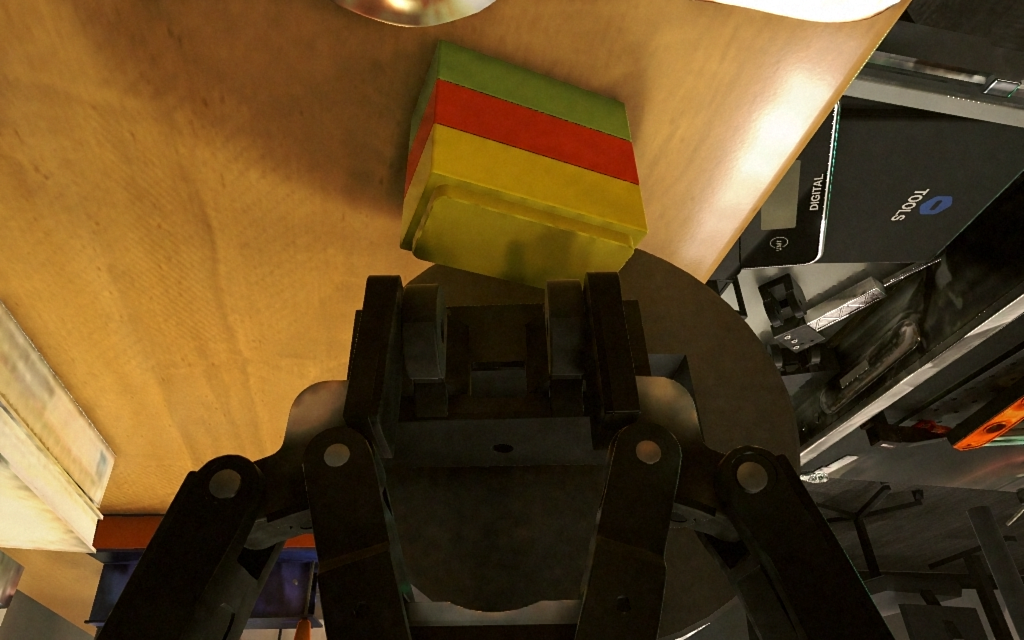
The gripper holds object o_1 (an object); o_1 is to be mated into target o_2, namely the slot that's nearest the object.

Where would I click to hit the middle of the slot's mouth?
[573, 403]
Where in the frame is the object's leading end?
[502, 412]
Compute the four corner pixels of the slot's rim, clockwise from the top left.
[446, 351], [686, 354], [708, 457], [443, 458]
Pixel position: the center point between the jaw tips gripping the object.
[494, 284]
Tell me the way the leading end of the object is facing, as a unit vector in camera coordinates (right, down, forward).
[0.03, 0.57, 0.82]
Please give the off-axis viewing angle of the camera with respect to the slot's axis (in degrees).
29.1
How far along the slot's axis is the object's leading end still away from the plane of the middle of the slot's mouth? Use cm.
0.38 cm
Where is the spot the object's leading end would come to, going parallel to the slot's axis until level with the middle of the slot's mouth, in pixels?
[501, 418]
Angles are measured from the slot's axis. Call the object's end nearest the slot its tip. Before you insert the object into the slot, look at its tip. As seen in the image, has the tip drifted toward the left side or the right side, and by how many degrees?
The right side, 5.6 degrees
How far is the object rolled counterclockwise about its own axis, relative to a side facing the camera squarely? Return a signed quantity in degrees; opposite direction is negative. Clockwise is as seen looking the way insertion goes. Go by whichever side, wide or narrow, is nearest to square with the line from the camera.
-3.8
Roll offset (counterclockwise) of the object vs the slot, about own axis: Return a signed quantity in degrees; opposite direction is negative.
-0.3
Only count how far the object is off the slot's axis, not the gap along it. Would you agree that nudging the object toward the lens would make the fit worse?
Yes
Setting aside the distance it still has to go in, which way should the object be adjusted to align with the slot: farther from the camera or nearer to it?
Farther
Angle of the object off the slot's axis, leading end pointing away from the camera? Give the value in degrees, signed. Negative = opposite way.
1.5
